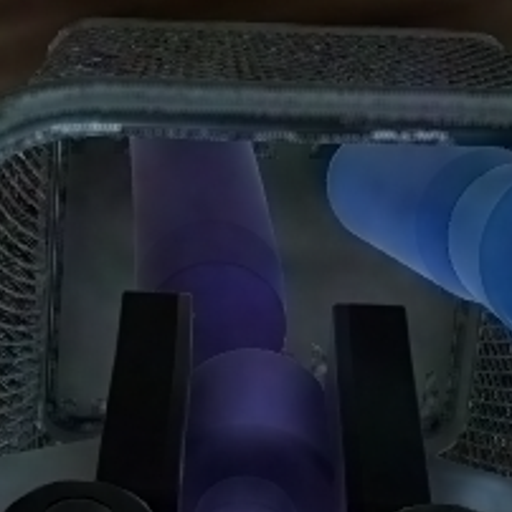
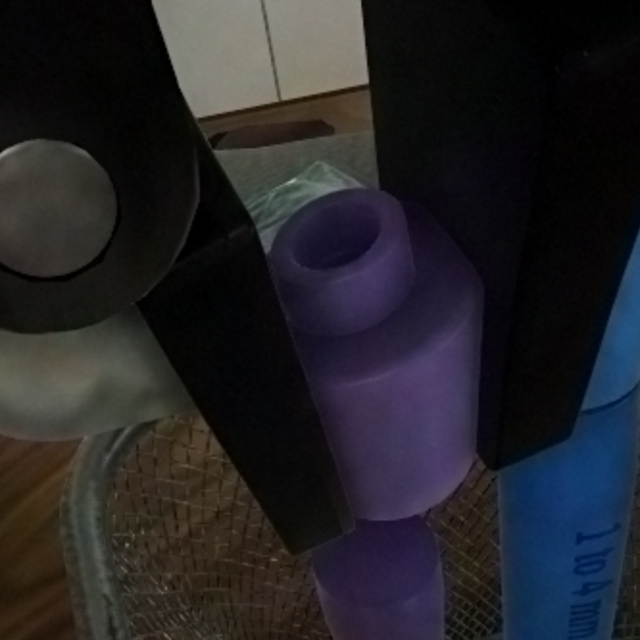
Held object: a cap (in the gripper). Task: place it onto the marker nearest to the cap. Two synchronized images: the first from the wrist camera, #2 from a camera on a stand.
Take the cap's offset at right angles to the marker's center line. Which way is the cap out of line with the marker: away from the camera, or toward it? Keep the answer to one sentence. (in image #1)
It is out of line away from the camera.
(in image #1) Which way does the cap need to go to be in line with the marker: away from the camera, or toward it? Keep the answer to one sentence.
It needs to go toward the camera.
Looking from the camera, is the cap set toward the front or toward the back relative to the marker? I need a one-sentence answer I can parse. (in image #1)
It is set toward the back.
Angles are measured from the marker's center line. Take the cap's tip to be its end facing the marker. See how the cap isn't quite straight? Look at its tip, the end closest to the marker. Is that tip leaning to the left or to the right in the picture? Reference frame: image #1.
Right
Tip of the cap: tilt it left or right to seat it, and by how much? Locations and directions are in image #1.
Left by 5.8°
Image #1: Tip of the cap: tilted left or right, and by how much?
Right by 5.8°
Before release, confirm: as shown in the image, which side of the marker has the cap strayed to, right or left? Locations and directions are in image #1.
Right
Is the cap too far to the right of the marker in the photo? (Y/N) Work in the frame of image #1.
Y
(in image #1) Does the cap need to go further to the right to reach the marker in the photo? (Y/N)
N
